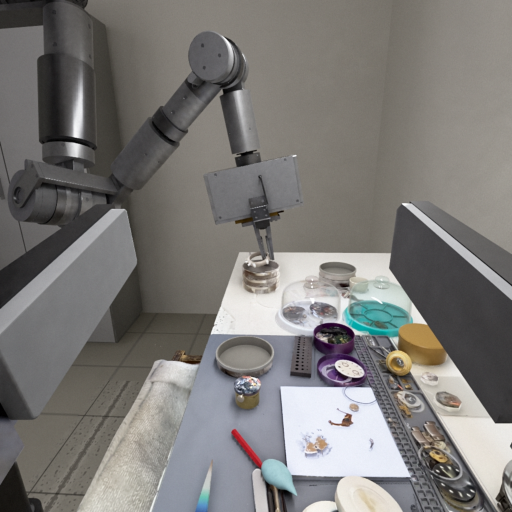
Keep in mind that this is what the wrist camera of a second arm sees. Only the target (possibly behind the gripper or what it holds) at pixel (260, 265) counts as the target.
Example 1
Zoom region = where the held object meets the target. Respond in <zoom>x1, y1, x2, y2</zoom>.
<zoom>220, 210, 320, 310</zoom>
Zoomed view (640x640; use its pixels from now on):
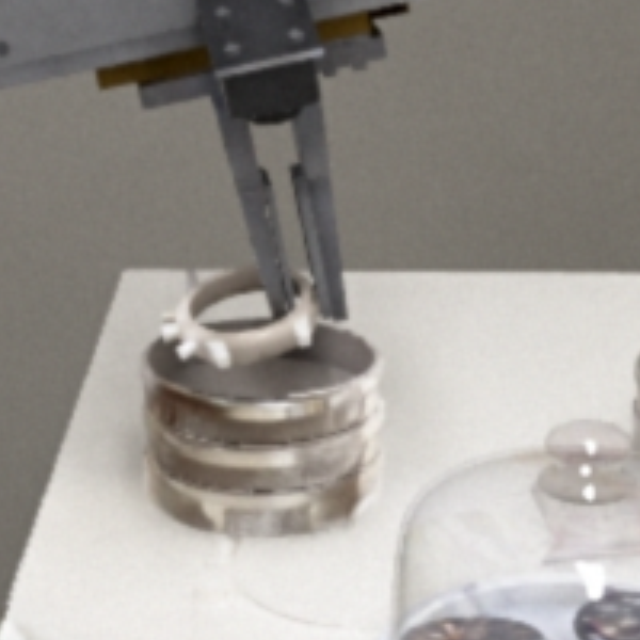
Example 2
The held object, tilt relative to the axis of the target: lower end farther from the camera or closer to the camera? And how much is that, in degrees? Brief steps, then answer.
If it were straight, the held object would be seen about 71° from end-on
It's seen about 58° from end-on
Its top leans 71 - 58 = 13° closer to the camera, so its lower end points farther from the camera
Answer: 13° farther
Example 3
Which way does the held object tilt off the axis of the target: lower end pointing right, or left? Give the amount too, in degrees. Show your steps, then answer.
Lower end at [250, 327]
10 mm back along its center line: [244, 297]
If it were straight, that would be at [250, 293]
The difference has a component of 5.7 px left
At about 3.58 px/mm, that's 5.7 / 3.58 = 1.6 mm
Its top leans asin(1.6 / 10) = 9° that way, so its lower end points right
Answer: 9° right
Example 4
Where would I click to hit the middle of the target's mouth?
[260, 356]
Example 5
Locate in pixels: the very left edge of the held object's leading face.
[181, 336]
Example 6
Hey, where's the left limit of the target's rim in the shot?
[146, 357]
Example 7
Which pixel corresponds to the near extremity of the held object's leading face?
[253, 365]
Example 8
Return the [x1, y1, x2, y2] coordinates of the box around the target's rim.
[147, 319, 374, 396]
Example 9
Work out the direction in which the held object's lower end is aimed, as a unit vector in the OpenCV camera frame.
[0.17, 0.84, 0.52]
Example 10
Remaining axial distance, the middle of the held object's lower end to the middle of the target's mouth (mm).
7.9 mm
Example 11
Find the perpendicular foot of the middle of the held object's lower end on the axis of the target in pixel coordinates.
[260, 329]
